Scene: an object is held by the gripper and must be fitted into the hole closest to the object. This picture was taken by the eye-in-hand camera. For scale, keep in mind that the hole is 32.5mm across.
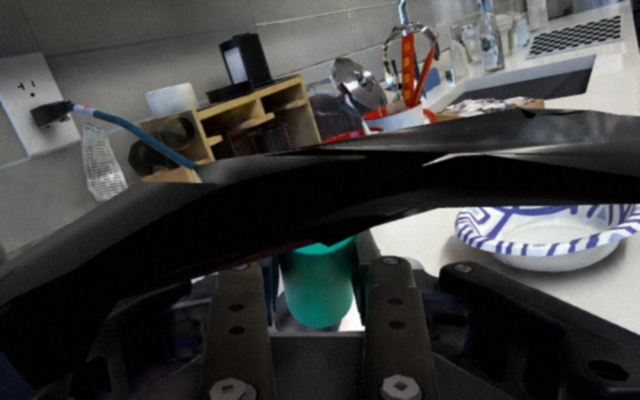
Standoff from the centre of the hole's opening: 14.2 mm
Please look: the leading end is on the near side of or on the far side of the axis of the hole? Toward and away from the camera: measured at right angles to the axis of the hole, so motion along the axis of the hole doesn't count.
Far side
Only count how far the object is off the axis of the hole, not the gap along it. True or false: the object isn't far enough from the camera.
False
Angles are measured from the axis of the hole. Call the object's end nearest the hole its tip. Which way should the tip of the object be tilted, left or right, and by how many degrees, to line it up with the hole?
Left, 6 degrees
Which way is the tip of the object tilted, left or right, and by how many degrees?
Right, 6 degrees
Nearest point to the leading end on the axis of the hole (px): [309, 300]
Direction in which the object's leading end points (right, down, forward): [0.03, 0.62, 0.78]
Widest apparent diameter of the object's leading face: 67 px
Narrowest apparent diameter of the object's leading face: 61 px
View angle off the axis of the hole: 23°
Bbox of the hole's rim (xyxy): [272, 281, 342, 347]
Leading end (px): [319, 296]
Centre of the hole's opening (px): [307, 313]
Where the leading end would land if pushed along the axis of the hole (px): [317, 309]
